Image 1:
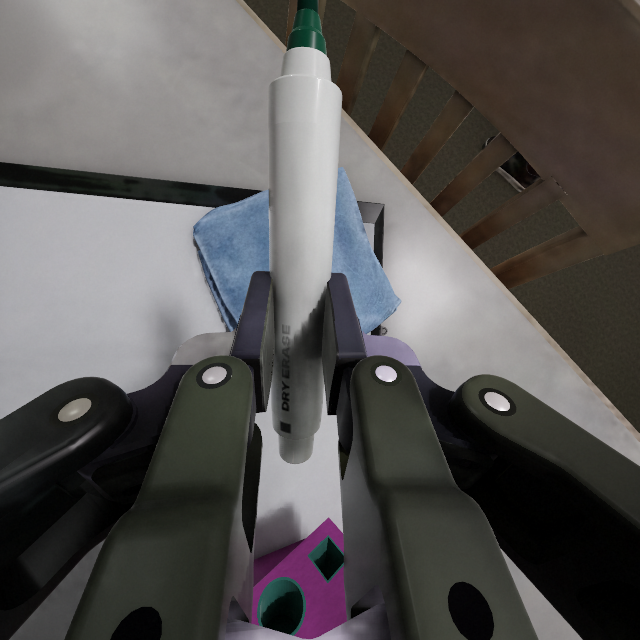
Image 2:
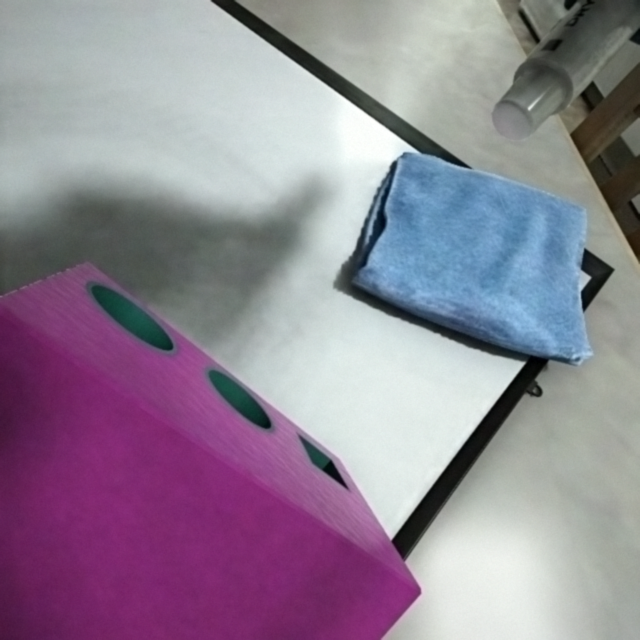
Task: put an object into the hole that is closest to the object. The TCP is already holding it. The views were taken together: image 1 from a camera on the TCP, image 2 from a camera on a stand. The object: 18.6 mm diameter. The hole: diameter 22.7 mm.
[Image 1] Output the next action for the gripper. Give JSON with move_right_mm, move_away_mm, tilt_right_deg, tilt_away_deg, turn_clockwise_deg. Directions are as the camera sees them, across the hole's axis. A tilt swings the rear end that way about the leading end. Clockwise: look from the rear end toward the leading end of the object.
{"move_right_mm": -2.7, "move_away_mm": 0.6, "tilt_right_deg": 1, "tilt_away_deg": -1, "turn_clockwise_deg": 0}

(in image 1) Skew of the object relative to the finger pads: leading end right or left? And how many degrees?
1° right
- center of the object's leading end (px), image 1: (295, 451)
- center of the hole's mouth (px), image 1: (281, 606)
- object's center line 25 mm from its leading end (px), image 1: (297, 396)
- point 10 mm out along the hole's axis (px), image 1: (282, 595)
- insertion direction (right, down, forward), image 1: [-0.07, 0.94, 0.35]
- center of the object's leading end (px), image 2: (510, 123)
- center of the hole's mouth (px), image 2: (240, 398)
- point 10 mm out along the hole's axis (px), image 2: (265, 371)
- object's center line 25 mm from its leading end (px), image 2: (565, 61)
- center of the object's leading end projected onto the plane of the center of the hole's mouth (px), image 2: (246, 405)
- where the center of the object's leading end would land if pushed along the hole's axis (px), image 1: (286, 607)

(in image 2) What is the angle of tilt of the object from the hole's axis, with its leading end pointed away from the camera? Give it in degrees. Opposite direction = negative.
-1
